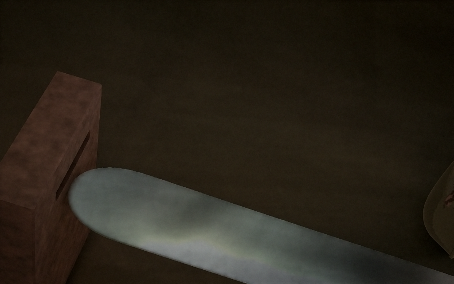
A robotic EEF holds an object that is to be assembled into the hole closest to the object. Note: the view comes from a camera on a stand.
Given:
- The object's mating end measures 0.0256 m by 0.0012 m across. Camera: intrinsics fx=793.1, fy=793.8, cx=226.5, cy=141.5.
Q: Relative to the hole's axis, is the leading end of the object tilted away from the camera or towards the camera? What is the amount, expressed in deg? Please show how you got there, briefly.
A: If it were straight, the object would be seen about 78° from end-on
It's seen about 83° from end-on
Its back end leans 83 - 78 = 5° away from the camera, so its leading end points towards the camera
So: Towards, 5 deg
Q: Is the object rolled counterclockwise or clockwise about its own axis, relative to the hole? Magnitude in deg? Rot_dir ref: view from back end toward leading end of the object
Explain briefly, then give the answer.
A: Across its leading end, its midline runs from (63, 200) to (76, 173)
Matched to the hole, that would run from (63, 200) to (76, 173)
So it's rolled about 0°
So: 0 deg
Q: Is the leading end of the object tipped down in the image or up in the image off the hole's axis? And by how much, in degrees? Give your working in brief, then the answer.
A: Leading end at (70, 186)
50 mm back along its center line: (220, 236)
If it were straight, that would be at (221, 233)
The difference has a component of 3.2 px down in the image
At about 3.19 px/mm, that's 3.2 / 3.19 = 1.0 mm
Its back end leans asin(1.0 / 50) = 1° that way, so its leading end points up in the image
So: Up, 1 deg
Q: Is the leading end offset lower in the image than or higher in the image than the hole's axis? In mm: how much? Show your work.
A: Leading end at (70, 186), hole at (73, 164)
Gap along the axis ≈ 1.1 mm
Pushed straight in, it lands at (66, 185)
Its miss has a component of 22.2 px down in the image
Scale that way ≈ 3.19 px/mm
Offset = 22.2 / 3.19 = 7.0 mm
So: Lower, 7.0 mm
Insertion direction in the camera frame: [-0.96, -0.29, 0.05]
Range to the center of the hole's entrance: 25.5 cm
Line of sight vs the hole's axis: 77 deg
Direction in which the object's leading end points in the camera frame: [-0.95, -0.32, -0.05]
